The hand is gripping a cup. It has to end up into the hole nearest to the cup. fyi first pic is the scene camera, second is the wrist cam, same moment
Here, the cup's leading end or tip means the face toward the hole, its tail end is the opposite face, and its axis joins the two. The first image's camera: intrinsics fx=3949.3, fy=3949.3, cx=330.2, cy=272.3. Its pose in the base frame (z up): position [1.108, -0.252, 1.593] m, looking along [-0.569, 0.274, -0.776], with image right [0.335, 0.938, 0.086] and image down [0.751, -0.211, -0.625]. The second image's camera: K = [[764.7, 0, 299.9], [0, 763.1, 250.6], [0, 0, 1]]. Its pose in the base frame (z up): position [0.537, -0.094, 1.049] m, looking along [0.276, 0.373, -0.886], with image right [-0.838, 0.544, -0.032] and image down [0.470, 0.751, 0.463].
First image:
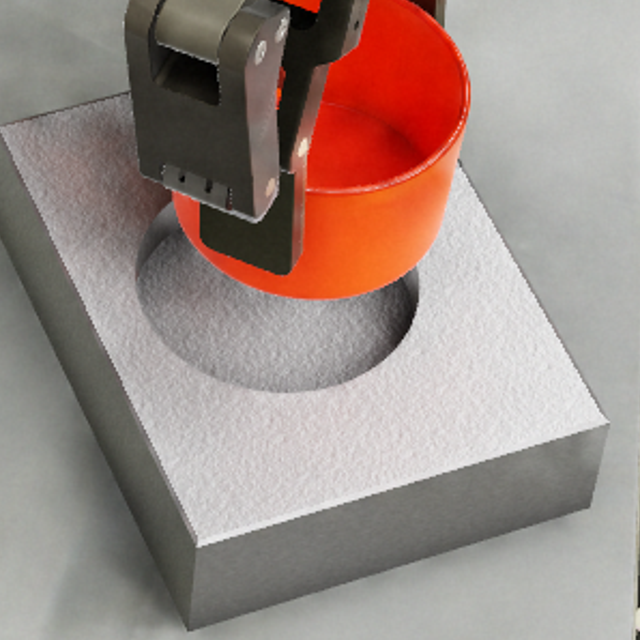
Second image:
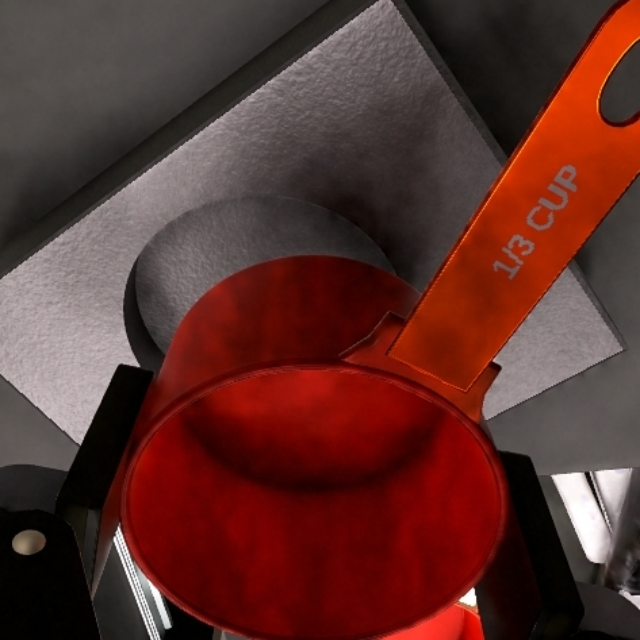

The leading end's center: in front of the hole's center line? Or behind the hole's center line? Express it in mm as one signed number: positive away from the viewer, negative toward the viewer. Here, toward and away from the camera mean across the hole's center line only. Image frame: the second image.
2.2
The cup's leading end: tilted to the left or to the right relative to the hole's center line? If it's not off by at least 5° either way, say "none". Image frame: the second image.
none
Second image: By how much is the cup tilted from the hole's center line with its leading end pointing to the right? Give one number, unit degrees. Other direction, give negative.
-1
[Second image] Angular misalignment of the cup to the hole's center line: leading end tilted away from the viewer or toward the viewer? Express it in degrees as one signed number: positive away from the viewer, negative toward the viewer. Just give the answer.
0
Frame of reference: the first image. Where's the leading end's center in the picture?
[307, 200]
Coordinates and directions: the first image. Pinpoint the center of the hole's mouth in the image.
[277, 278]
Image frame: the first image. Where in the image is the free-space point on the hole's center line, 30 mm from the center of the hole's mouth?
[287, 193]
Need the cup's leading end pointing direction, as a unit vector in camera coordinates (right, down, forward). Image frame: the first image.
[-0.08, 0.64, 0.76]
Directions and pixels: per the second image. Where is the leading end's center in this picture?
[312, 377]
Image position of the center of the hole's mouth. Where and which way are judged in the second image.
[264, 324]
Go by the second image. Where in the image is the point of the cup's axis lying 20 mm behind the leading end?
[312, 441]
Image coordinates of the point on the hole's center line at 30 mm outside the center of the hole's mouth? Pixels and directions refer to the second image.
[252, 409]
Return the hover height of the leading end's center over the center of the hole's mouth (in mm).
15.6
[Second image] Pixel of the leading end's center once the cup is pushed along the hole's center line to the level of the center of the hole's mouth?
[313, 336]
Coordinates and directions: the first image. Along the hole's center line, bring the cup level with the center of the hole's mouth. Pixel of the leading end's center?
[302, 244]
